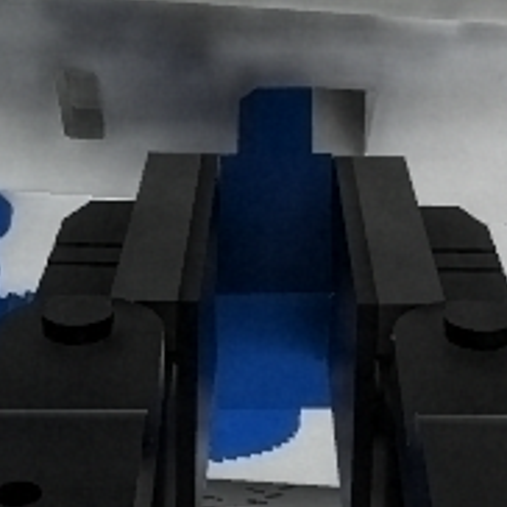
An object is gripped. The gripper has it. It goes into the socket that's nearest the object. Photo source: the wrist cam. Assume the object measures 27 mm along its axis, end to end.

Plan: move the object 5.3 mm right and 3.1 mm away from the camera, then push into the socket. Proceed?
No. Tilt the object's tail end 3 degrees left and 13 degrees away from the camera, pivoting on its leading end. Then make that move, and push it straight in.
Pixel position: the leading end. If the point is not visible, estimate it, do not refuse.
(276, 136)
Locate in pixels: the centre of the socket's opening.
(325, 127)
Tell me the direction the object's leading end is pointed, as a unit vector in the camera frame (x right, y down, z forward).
[-0.01, -0.70, 0.71]
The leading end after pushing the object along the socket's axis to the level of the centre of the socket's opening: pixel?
(278, 112)
